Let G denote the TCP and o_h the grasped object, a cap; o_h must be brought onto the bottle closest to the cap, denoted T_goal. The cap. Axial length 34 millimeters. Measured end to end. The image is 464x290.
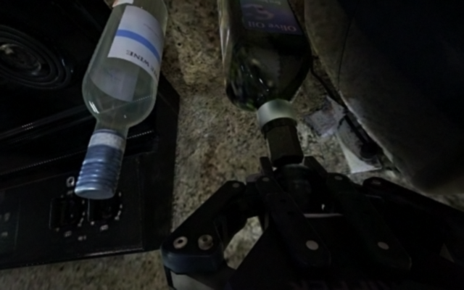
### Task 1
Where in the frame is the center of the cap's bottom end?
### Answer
[290, 176]

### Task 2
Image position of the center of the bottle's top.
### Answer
[287, 161]

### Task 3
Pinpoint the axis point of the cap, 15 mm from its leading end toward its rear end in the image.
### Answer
[294, 194]

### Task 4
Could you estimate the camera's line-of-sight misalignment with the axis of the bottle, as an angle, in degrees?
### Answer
66

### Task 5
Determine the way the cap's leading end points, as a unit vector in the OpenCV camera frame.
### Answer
[0.01, -0.74, 0.68]

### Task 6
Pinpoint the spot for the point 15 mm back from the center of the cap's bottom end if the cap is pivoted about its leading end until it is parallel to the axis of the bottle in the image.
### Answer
[295, 196]

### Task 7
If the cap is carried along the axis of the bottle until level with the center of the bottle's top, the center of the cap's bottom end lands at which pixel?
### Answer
[287, 163]

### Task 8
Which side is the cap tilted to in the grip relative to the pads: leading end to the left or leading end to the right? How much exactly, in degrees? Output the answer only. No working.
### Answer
0°

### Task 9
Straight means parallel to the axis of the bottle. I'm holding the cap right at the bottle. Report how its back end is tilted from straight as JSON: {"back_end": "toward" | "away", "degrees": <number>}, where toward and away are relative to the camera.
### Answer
{"back_end": "toward", "degrees": 13}

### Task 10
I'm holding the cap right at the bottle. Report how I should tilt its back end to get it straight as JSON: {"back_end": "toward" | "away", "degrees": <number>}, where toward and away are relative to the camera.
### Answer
{"back_end": "away", "degrees": 13}
